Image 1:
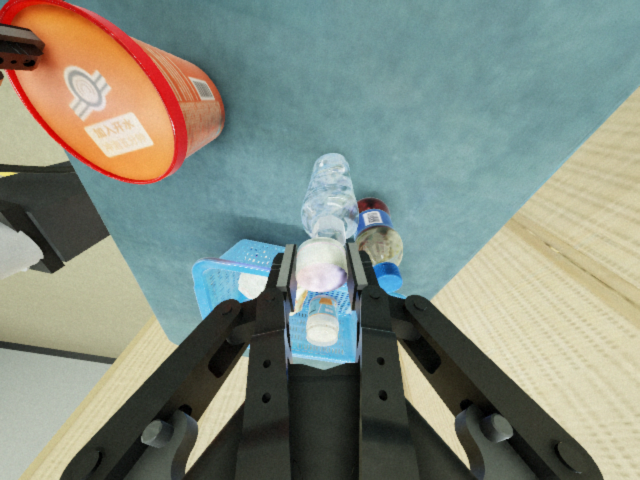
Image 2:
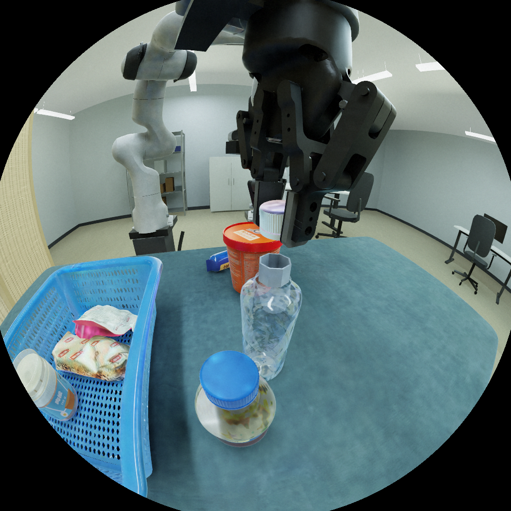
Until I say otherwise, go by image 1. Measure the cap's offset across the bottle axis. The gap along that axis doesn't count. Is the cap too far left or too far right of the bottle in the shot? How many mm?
Left, 5.2 mm

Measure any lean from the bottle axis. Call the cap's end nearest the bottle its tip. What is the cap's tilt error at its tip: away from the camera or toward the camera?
The tip is off by 8° toward the camera.

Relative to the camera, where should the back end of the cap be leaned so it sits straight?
Toward the camera

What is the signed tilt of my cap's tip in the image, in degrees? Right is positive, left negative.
-5°

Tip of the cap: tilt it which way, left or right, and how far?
5° to the right

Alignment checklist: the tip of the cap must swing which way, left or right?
right

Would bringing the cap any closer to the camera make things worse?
Yes

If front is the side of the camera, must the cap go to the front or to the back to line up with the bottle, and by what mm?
To the back, 5.9 mm.
